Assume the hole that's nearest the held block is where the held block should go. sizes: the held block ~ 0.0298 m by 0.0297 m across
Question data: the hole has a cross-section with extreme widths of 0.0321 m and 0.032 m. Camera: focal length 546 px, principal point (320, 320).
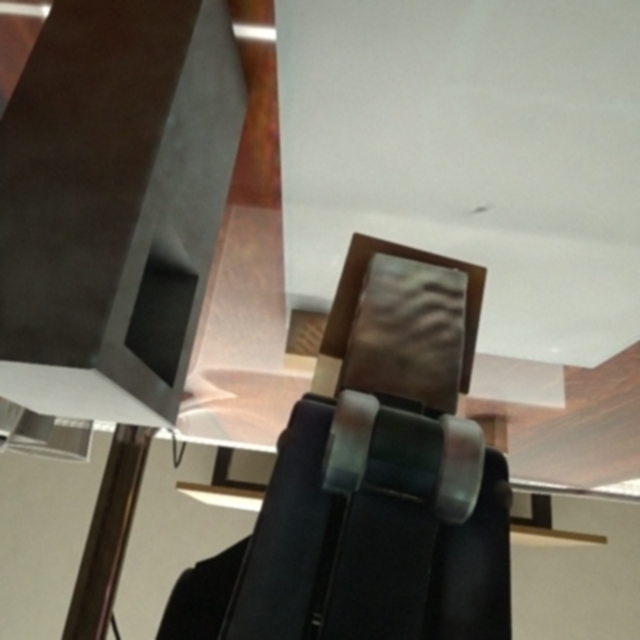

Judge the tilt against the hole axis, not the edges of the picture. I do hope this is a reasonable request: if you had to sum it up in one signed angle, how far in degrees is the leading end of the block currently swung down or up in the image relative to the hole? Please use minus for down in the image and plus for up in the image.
+10°
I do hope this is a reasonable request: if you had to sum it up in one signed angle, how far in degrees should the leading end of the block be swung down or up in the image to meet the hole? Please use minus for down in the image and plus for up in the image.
-10°
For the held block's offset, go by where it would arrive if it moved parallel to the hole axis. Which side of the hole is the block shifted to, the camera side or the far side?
The far side, 1.7 mm.
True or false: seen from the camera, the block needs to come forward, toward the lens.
True
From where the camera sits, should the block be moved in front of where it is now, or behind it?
in front
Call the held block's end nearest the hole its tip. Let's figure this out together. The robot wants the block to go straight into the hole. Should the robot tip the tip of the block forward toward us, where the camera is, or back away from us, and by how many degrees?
Back away from us, 3 degrees.
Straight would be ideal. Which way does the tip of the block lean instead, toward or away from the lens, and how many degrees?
Toward the lens, 3°
